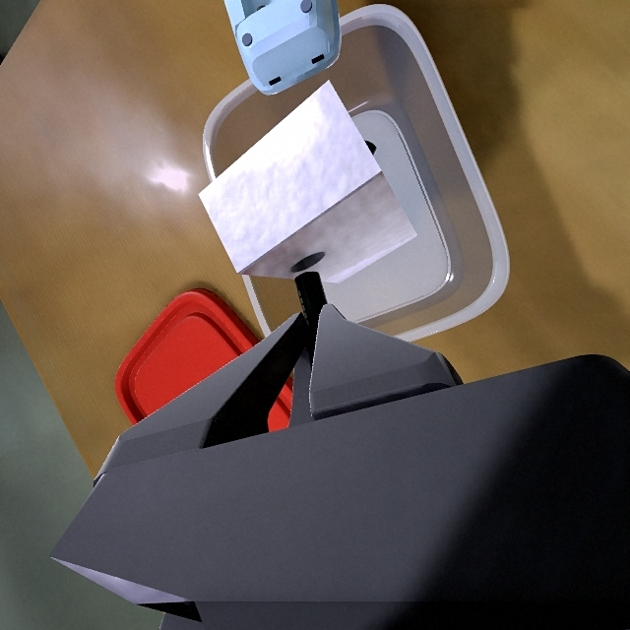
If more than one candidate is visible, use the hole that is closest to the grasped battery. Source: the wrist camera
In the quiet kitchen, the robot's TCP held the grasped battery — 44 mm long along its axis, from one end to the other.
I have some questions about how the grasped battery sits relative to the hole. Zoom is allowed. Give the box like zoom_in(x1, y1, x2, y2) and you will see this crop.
zoom_in(260, 230, 370, 340)
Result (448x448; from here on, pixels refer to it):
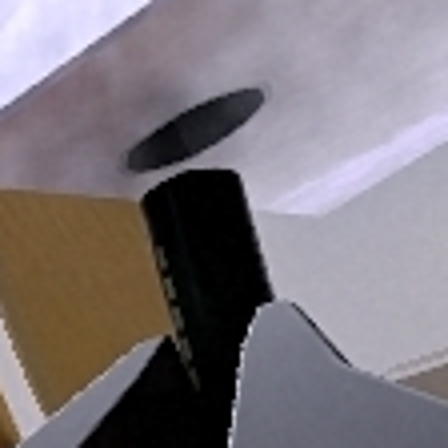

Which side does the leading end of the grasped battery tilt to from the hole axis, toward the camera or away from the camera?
Away

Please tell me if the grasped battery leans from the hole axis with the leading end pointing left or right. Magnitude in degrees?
Right, 11.2 degrees

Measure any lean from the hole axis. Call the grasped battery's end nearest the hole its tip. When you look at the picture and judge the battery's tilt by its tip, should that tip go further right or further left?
The tip should go further left.

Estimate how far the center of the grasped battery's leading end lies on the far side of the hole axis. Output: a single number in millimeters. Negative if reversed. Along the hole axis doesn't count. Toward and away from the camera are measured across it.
0.4

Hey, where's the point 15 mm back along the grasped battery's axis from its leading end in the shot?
(227, 321)

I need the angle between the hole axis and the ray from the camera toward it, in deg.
74.3 degrees

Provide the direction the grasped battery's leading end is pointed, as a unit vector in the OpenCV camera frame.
[-0.26, -0.94, 0.21]

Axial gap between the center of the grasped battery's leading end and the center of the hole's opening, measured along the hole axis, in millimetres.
3.3 mm

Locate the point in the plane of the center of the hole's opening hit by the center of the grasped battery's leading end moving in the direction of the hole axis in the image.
(171, 146)

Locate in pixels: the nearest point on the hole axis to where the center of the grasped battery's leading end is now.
(209, 162)

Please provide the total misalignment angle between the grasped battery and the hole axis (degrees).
12.4 degrees
